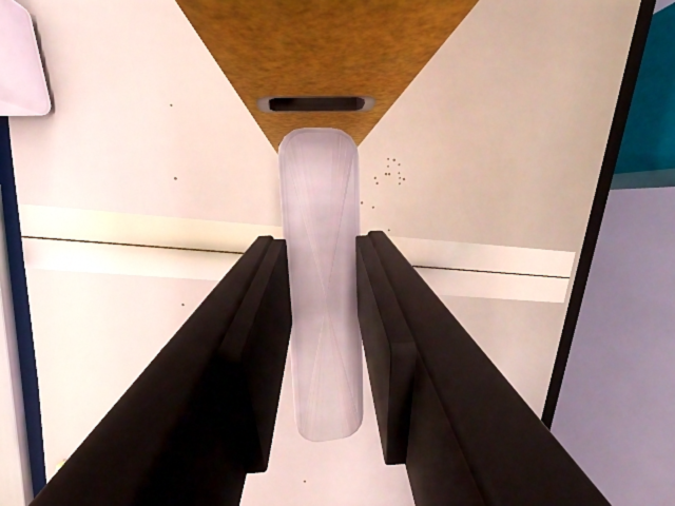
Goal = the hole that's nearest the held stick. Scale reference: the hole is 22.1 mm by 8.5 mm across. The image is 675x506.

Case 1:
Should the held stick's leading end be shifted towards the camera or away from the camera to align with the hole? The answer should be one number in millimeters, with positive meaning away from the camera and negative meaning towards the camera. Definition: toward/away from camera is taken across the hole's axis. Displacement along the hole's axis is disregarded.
-5.1
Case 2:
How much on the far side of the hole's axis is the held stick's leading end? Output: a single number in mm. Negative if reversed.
5.1
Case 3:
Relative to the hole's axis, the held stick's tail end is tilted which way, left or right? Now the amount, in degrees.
0°
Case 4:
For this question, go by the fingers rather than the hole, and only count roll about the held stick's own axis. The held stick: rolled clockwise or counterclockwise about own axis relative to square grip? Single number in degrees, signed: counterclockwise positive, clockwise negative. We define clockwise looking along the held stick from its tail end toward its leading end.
-7
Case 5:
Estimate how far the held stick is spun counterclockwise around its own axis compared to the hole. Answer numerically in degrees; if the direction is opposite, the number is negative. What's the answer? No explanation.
-3
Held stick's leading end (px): (317, 128)
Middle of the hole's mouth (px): (316, 104)
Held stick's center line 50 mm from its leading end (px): (325, 317)
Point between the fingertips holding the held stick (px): (323, 275)
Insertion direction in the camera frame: [-0.04, -0.98, -0.18]
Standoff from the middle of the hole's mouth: 3.8 mm
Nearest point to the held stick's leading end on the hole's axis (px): (317, 122)
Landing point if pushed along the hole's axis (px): (316, 111)
